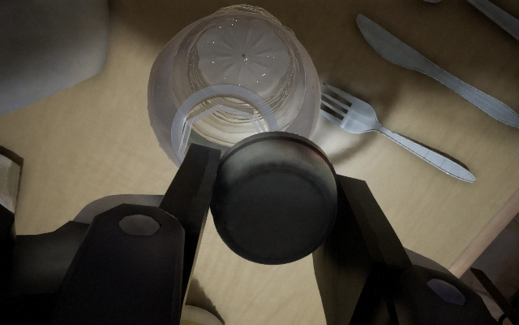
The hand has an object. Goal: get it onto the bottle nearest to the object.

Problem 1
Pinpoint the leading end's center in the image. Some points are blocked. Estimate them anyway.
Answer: (273, 191)

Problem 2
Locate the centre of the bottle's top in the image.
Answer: (223, 149)

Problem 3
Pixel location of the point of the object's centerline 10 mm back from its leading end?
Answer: (274, 213)

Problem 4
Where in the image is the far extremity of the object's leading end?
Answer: (269, 244)

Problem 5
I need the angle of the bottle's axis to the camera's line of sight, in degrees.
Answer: 21.0°

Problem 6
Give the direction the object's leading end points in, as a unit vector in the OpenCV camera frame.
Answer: [0.00, -0.40, 0.91]

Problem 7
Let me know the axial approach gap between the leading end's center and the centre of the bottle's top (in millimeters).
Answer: 16 mm

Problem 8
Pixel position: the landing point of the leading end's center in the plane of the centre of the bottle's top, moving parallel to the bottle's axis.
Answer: (270, 164)

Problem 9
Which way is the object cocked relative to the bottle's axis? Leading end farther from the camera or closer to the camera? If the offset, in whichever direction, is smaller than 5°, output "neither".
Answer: neither

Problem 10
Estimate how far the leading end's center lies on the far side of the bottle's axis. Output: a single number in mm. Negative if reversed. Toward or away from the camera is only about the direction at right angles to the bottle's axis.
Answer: +4

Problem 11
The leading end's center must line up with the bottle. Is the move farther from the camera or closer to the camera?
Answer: Closer

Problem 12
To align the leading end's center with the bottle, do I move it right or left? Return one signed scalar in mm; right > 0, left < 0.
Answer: -13

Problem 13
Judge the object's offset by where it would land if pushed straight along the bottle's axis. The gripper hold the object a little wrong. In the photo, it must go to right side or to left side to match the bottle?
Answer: Left side

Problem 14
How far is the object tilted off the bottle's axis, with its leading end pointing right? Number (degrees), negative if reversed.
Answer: +0.9
